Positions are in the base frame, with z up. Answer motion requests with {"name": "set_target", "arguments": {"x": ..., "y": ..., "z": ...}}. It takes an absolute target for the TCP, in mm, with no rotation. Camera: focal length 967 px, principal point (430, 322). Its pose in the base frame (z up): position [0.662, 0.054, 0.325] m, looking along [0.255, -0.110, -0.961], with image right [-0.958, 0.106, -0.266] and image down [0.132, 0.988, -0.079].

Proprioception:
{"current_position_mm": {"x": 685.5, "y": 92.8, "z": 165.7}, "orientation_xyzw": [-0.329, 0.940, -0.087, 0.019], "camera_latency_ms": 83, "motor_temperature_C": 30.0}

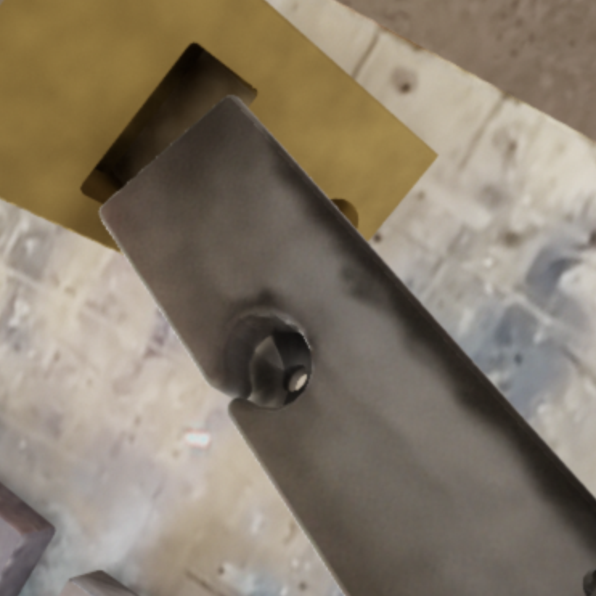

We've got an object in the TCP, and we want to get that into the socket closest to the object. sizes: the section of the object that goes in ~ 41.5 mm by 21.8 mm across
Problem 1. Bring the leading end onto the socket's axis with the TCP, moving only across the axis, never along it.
{"name": "set_target", "arguments": {"x": 683.3, "y": 90.9, "z": 165.5}}
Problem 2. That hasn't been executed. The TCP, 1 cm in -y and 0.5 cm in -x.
{"name": "set_target", "arguments": {"x": 680.5, "y": 82.8, "z": 165.7}}
